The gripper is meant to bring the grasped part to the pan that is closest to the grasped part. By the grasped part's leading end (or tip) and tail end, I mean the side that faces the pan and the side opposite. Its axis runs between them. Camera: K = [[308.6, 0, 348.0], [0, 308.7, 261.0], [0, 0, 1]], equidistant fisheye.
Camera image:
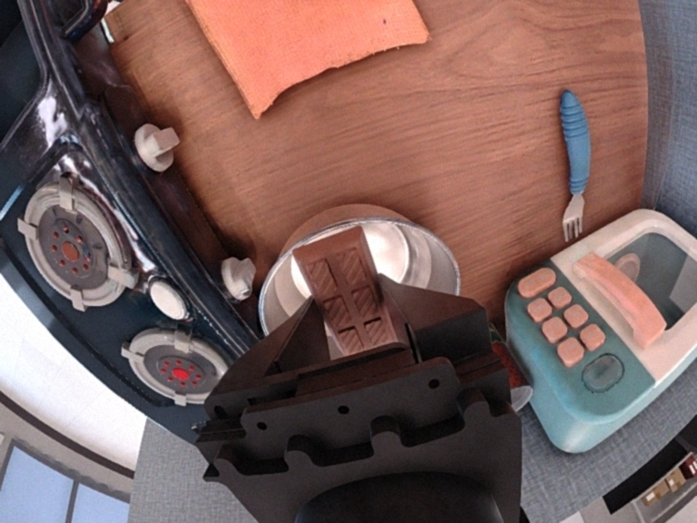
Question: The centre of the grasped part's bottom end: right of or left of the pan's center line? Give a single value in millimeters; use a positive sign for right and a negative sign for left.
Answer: -5.7
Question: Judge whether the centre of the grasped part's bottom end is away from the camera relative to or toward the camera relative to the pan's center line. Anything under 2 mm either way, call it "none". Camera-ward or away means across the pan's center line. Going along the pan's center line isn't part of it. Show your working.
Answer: Leading end at [348, 293], pan at [364, 313]
Gap along the axis ≈ 5.6 mm
Pushed straight in, it lands at [346, 286]
Its miss has a component of 30.7 px toward the camera
Scale that way ≈ 1.36 px/mm
Offset = 30.7 / 1.36 = 22.6 mm
Answer: Toward
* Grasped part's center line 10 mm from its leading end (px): [351, 304]
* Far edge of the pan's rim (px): [378, 368]
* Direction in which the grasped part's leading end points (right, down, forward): [-0.13, -0.46, 0.88]
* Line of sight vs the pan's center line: 45°
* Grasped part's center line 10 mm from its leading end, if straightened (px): [351, 306]
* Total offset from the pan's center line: 23.3 mm
